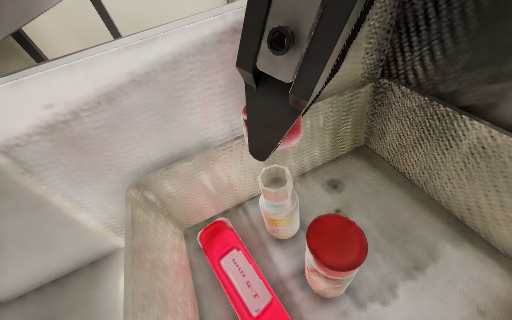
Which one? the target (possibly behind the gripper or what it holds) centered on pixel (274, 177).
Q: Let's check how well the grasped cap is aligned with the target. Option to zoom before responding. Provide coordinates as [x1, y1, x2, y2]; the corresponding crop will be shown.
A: [200, 80, 330, 210]
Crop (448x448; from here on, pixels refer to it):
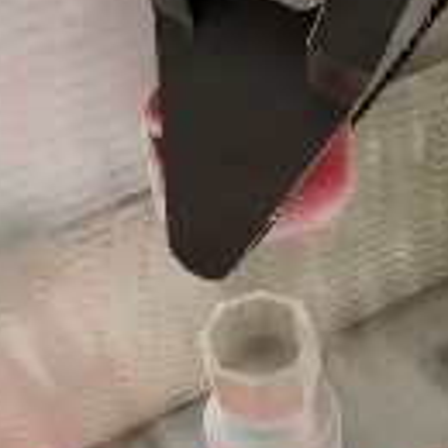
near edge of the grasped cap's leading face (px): [262, 244]

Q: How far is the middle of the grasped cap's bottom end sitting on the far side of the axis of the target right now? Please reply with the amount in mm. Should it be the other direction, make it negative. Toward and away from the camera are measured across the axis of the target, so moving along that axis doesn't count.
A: -0.8

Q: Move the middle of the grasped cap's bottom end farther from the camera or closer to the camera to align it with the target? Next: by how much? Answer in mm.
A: farther, 0.8 mm
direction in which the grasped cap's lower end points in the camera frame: [0.11, 0.84, 0.54]
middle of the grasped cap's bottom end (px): [251, 196]
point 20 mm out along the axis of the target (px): [241, 243]
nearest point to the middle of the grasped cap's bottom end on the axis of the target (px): [233, 194]
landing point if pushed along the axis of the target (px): [271, 337]
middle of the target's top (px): [257, 335]
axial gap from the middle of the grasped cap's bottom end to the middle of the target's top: 28.4 mm
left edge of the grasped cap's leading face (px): [155, 206]

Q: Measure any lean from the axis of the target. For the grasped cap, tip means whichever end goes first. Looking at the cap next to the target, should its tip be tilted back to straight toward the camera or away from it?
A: Its tip should be tilted back away from the camera.

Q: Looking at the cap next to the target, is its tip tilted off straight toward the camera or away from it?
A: Its tip is tilted off toward the camera.
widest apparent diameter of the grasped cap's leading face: 195 px
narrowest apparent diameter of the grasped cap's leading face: 88 px

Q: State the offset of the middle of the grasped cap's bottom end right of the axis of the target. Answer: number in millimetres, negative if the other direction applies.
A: 2.0

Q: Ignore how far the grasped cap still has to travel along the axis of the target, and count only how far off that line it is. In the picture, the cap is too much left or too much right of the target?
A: Too much right

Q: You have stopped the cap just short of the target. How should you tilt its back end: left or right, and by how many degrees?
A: Left, 3.8°

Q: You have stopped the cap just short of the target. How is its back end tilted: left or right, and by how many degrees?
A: Right, 3.8°
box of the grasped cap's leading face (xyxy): [155, 156, 350, 246]
